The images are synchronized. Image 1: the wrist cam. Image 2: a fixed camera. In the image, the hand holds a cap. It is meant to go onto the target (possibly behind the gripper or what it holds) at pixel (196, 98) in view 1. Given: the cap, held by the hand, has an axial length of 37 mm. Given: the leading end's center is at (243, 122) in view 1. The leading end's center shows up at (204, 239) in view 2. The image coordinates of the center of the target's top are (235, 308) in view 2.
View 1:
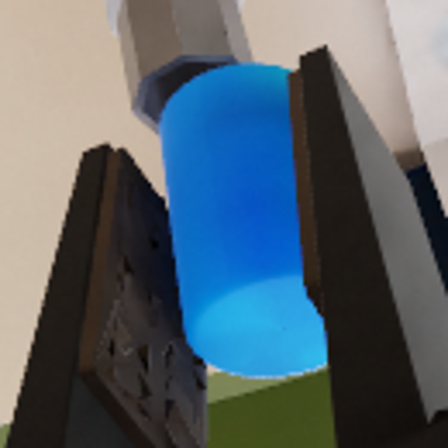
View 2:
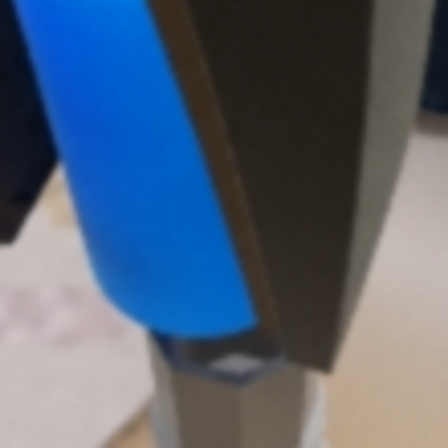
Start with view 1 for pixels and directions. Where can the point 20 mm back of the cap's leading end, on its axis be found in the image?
(263, 227)

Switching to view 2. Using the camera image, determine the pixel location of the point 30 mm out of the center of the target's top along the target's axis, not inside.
(216, 59)

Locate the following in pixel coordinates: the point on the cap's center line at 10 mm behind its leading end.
(197, 170)

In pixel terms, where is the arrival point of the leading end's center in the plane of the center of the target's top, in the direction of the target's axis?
(207, 271)

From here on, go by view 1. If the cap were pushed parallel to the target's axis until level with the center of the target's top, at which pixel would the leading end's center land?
(236, 97)

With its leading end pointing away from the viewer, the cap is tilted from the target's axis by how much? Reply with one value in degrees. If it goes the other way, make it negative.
3

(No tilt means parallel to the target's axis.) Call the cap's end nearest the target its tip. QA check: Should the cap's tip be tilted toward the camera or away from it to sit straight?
The tip should be tilted 3° toward the camera.

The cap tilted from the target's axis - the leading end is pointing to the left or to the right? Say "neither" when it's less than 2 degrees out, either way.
right

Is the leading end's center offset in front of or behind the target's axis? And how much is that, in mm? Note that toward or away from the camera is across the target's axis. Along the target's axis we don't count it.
1.9 mm behind

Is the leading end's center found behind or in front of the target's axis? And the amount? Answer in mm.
1.9 mm behind

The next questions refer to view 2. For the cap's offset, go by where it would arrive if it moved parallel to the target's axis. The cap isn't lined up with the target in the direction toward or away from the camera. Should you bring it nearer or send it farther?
Nearer

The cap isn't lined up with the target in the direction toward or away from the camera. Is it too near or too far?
Too far
